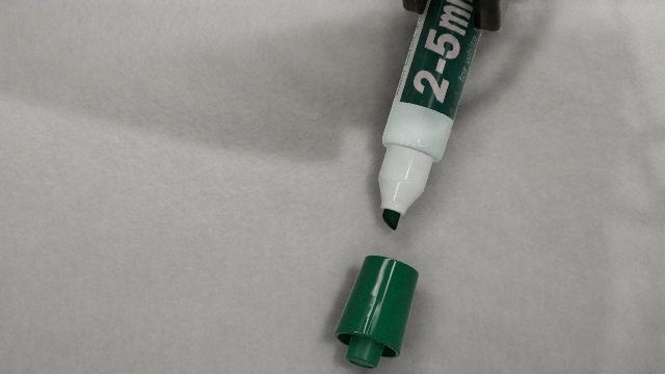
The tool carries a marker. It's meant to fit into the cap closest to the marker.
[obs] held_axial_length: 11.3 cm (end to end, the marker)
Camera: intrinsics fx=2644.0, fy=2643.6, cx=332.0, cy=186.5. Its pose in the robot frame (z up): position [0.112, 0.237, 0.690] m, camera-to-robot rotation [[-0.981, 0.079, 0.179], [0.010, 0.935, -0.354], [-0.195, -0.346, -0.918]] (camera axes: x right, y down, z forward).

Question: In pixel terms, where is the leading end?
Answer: (390, 229)

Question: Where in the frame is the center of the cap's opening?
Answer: (392, 266)

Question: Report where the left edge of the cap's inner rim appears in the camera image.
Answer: (368, 258)

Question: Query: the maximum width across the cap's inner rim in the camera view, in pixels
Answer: 50 px

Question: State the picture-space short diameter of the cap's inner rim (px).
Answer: 13 px

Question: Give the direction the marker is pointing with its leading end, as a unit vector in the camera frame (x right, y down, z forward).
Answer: [-0.30, 0.94, -0.15]

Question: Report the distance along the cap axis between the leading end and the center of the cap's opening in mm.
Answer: 11.2 mm

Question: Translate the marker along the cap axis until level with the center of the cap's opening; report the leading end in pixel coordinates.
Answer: (378, 266)

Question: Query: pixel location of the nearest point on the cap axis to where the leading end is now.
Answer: (404, 228)

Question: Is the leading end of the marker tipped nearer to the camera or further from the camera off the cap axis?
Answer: further

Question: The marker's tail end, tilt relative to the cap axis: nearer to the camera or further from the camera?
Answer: nearer

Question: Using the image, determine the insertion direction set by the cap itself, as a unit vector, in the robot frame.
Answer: [0.32, 0.95, 0.00]

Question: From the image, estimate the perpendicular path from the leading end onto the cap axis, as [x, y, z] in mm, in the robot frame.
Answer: [-4.3, 1.4, 3.7]

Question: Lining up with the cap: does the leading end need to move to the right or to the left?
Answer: right

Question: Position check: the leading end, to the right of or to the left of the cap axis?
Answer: left

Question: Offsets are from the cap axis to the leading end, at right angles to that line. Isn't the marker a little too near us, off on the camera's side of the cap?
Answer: No

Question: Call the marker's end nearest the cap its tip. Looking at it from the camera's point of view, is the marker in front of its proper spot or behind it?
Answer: behind
